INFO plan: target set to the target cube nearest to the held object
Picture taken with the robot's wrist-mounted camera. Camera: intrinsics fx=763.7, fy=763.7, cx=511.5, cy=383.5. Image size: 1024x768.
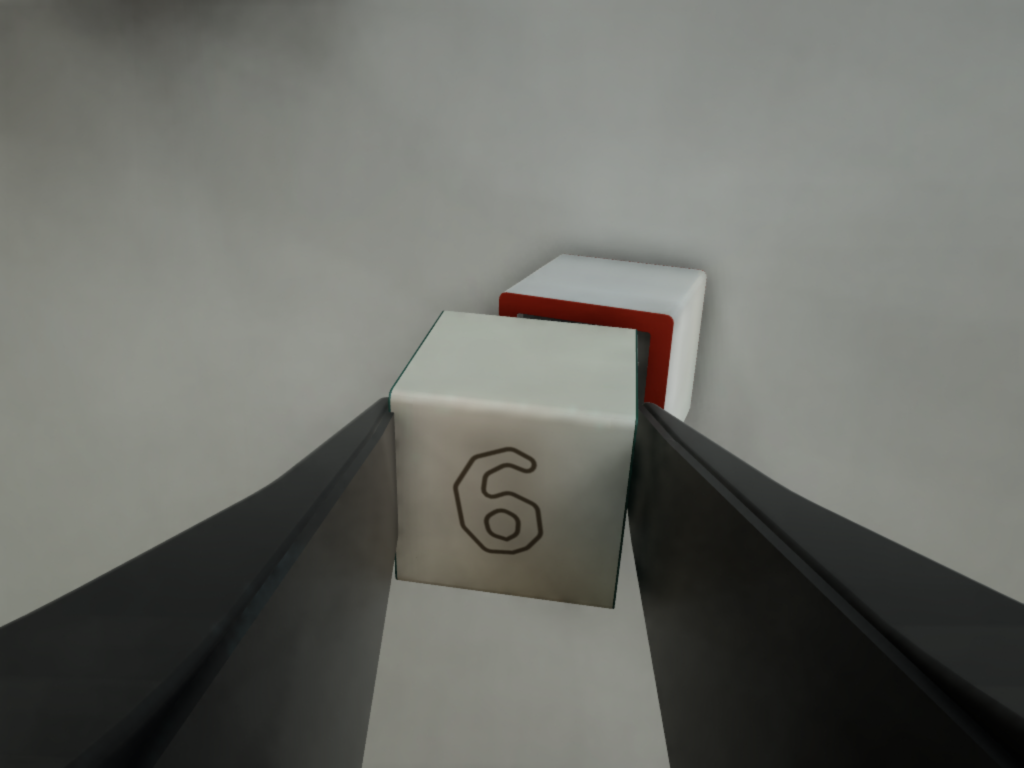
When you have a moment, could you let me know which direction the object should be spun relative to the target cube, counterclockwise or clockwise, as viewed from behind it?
Counterclockwise

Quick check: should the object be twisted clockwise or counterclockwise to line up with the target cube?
counterclockwise

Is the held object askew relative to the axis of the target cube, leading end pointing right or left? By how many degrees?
14° left

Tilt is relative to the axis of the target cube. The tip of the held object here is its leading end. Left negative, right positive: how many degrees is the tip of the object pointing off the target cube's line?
-14°

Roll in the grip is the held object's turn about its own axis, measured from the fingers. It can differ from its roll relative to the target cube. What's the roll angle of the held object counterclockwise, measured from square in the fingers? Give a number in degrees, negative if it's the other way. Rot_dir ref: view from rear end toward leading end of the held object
0

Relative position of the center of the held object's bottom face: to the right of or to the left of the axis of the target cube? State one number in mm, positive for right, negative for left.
-4.8

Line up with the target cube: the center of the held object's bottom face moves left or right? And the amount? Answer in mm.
4.8 mm right

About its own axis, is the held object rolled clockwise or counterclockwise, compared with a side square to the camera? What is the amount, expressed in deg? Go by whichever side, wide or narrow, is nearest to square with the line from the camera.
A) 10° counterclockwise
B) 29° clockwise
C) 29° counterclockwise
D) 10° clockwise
A

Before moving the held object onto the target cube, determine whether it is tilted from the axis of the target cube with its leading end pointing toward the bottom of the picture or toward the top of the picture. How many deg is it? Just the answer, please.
3° up
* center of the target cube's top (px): (577, 387)
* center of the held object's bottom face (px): (534, 402)
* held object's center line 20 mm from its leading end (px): (517, 467)
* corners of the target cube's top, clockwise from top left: (497, 290), (675, 315), (656, 482), (495, 448)
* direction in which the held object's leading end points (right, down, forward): [0.15, -0.43, 0.89]
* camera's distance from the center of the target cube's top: 12.9 cm
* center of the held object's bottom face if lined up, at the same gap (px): (562, 404)
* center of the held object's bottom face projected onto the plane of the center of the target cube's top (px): (550, 385)
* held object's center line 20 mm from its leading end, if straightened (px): (484, 455)
